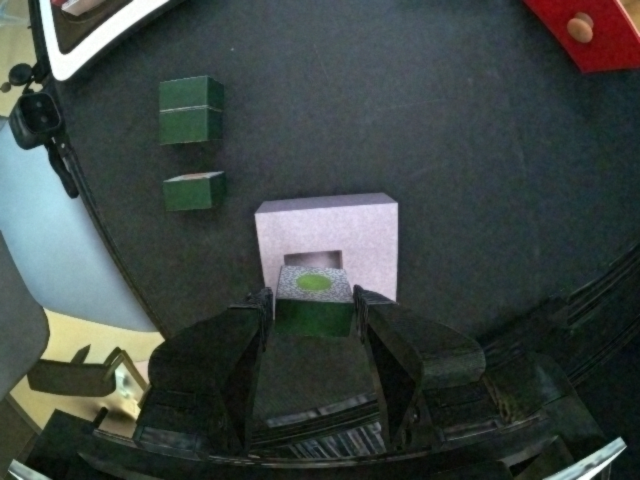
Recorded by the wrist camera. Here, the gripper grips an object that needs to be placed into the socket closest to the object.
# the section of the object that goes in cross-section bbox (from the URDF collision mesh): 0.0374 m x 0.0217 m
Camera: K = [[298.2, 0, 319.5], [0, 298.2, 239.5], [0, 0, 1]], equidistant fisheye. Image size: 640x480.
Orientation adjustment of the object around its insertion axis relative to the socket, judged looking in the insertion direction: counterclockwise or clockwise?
counterclockwise

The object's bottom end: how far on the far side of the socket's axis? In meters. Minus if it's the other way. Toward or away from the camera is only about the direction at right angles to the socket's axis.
-0.0035

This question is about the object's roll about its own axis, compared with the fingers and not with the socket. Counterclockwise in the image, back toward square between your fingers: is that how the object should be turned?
Yes

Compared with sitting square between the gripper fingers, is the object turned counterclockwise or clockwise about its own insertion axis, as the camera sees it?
Clockwise

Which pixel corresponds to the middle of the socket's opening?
(314, 268)

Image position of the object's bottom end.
(311, 282)

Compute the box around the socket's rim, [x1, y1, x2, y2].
[283, 249, 343, 285]

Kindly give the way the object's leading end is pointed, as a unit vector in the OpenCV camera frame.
[-0.04, -0.34, 0.94]

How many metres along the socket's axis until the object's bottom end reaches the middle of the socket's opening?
0.0290 m

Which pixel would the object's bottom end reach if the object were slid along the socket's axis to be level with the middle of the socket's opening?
(311, 263)

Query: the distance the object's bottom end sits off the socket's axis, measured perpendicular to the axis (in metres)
0.0039 m

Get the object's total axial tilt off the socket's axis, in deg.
1°
